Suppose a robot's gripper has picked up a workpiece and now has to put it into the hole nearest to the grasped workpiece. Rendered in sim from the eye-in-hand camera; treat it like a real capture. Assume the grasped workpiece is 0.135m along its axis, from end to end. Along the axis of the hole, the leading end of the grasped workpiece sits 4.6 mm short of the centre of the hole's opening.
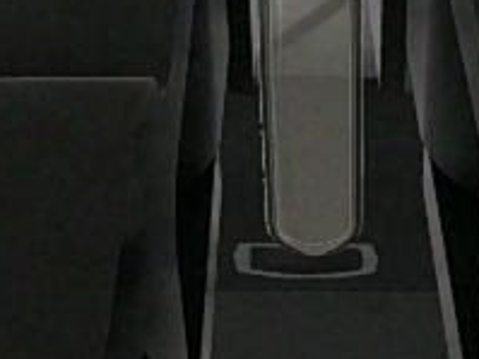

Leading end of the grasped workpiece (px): (315,254)
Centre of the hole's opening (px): (305,260)
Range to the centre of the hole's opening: 15.7 cm
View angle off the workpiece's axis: 42°
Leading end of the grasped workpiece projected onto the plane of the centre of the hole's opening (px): (315,285)
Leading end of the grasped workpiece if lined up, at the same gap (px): (305,229)
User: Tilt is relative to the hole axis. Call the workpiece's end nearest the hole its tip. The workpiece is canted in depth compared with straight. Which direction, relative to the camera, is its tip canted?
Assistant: Away from the camera
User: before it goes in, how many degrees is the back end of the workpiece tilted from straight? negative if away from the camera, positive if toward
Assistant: +5°
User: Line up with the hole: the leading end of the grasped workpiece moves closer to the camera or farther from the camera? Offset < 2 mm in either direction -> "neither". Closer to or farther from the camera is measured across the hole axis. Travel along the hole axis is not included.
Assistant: Farther
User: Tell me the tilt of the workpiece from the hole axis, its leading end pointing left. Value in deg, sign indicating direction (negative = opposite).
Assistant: -1
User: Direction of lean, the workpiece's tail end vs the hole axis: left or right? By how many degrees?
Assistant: Left, 1°
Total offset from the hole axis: 4 mm
